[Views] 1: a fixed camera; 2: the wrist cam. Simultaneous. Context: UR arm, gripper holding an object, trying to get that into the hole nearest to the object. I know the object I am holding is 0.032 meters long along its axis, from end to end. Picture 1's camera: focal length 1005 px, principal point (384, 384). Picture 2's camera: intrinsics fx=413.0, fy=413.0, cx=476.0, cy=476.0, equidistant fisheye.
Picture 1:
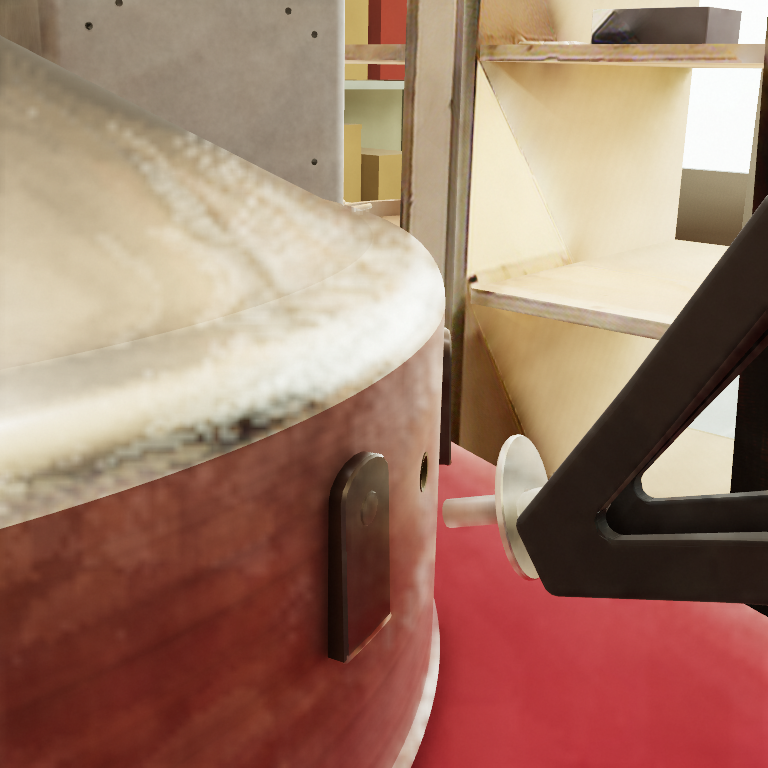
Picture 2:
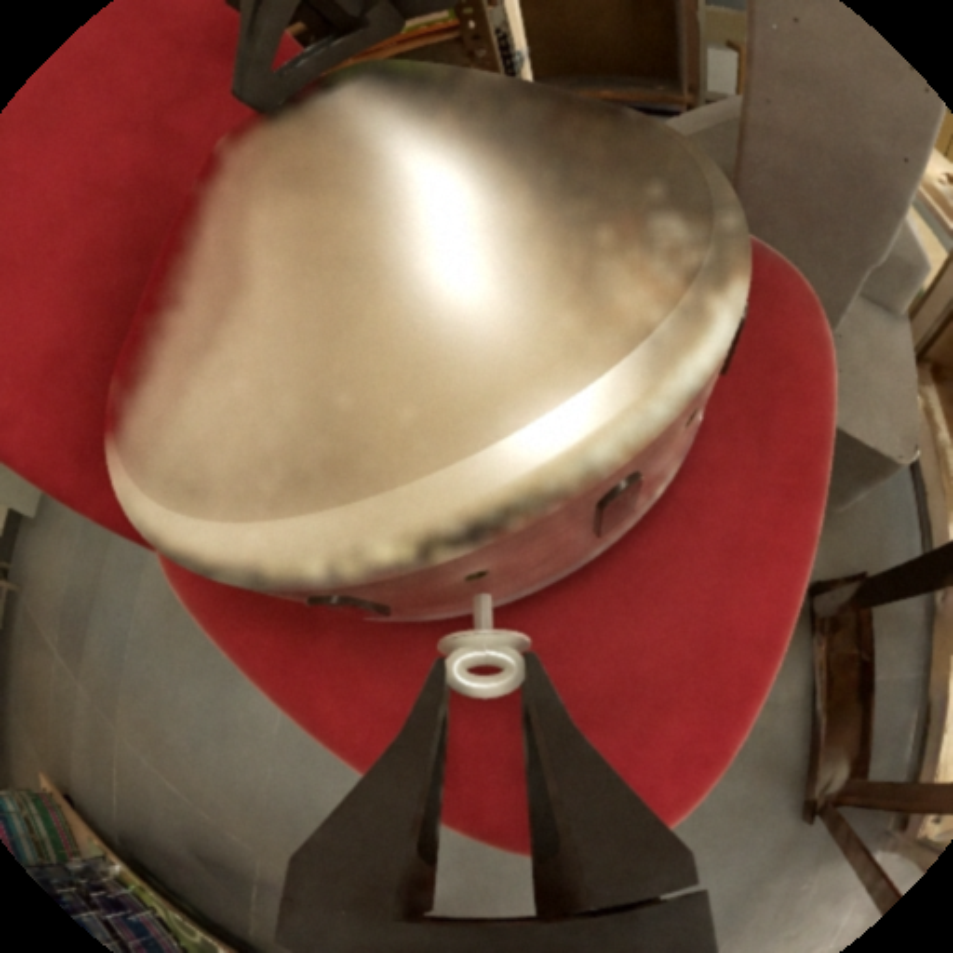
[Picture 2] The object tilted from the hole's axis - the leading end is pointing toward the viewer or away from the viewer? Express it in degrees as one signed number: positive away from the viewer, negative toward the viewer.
15

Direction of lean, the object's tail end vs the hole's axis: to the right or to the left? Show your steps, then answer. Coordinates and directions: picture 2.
Leading end at (482, 597)
30 mm back along its center line: (485, 692)
If it were straight, that would be at (512, 689)
The difference has a component of 25.7 px to the left
At about 3.49 px/mm, that's 25.7 / 3.49 = 7.4 mm
Its tail end leans asin(7.4 / 30) = 14° that way, so its leading end points to the right
=> left

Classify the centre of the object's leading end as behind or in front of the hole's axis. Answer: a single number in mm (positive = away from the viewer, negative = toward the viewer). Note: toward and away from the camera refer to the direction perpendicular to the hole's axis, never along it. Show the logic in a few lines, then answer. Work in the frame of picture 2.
Picture 2: leading end at (482, 597), hole at (476, 576)
Picture 1: leading end at (448, 513), hole at (425, 472)
Let g be the gap along the axis, d the offset away from picture 2's camera, and s the offset to the right in picture 2
s ≈ -0.2 mm
In picture 2 it looks 6.6 mm out along the axis: 0.98 g + 0.22 d = 6.6
In picture 1 it looks 7.5 mm across the axis (down is positive): 0.98 d - 0.21 s = 7.5
Solving: g = 5.0 mm, d = 7.6 mm
=> 7.6
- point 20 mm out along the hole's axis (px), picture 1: (528, 482)
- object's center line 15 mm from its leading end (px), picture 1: (520, 507)
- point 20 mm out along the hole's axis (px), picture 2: (497, 641)
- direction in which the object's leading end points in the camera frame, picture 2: [-0.03, -0.76, 0.65]
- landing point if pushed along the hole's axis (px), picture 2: (477, 582)
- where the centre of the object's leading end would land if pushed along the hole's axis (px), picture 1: (422, 510)
